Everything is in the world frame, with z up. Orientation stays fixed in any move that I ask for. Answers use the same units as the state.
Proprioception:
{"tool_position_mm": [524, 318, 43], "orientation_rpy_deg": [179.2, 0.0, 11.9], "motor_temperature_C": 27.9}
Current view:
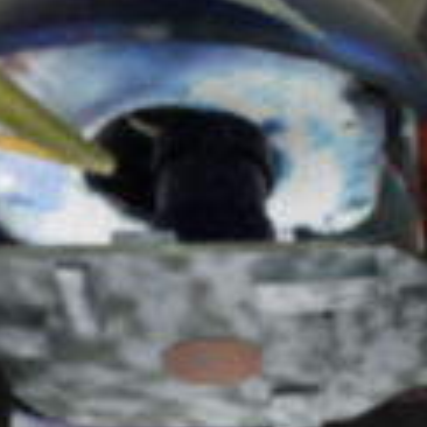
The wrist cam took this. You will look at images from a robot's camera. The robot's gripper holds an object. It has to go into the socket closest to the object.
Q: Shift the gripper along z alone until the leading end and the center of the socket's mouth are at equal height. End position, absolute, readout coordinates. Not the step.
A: [524, 318, 43]
